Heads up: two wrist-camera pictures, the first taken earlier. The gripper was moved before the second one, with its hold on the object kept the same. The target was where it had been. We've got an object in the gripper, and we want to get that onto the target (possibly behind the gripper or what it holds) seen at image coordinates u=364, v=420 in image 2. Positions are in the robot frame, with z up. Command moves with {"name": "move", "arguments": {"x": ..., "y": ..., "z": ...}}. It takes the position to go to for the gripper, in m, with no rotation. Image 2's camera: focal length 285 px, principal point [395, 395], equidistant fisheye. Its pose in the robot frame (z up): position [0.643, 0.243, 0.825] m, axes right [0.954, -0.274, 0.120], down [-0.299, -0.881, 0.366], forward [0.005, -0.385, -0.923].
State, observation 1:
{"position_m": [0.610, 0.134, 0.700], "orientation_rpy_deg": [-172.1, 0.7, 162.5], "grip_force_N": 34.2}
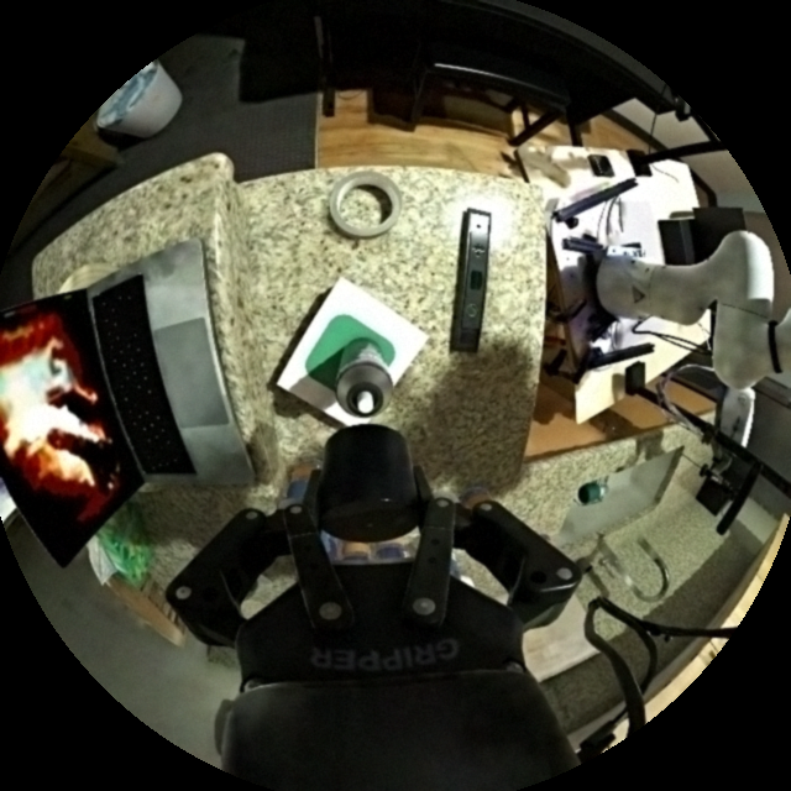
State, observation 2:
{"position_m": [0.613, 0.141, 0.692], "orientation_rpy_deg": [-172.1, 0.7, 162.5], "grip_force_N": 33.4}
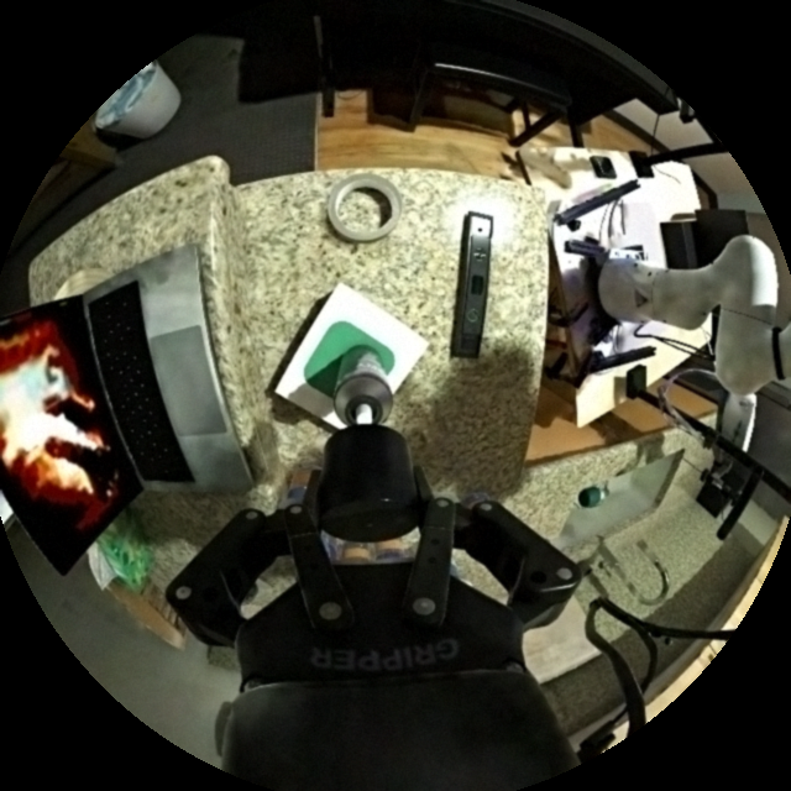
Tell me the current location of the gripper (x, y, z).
[0.613, 0.141, 0.692]
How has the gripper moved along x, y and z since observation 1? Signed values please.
[0.003, 0.007, -0.008]
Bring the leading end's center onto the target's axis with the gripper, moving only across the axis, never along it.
{"name": "move", "arguments": {"x": 0.613, "y": 0.141, "z": 0.692}}
